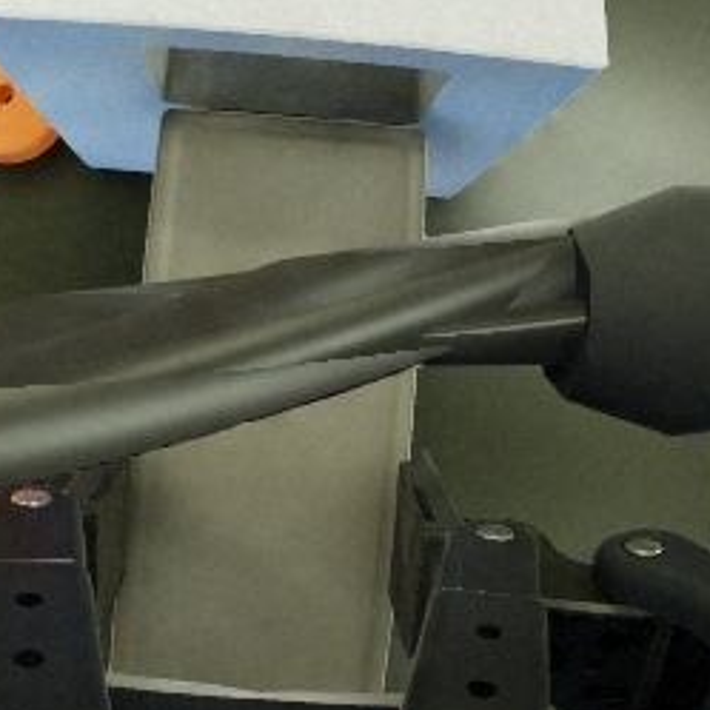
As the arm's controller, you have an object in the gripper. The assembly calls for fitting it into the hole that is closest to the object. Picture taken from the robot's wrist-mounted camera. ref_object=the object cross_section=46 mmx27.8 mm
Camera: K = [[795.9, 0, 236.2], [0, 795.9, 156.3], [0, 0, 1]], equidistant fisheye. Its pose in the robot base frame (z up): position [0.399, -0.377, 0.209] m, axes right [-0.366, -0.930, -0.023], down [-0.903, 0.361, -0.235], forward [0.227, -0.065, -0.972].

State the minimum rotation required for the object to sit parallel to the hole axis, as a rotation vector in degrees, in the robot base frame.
[0, 0, -1]

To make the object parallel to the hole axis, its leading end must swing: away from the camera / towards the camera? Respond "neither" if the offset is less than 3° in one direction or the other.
neither

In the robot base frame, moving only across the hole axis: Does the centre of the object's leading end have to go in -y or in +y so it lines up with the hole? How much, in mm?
0.5 mm +y

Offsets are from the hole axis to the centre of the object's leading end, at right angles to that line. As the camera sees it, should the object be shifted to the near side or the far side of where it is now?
the near side

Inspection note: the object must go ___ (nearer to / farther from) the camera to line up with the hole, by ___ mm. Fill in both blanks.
Nearer to, 15.0 mm

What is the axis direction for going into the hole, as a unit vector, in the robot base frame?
[0.89, -0.45, 0.00]

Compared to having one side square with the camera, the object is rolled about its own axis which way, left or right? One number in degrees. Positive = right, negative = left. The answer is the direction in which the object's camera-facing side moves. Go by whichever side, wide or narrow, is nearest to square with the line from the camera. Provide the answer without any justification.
3

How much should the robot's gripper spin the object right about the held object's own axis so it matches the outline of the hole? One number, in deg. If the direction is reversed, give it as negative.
-1

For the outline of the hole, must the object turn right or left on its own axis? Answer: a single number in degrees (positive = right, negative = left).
-1
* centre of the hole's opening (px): (293, 88)
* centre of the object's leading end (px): (290, 136)
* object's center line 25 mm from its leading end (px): (280, 270)
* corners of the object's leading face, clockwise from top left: (162, 104), (427, 126), (396, 163), (175, 145)
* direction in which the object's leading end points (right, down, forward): [0.09, -0.97, 0.24]
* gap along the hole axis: 4.4 mm
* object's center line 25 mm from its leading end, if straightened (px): (279, 270)
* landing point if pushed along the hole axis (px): (292, 114)
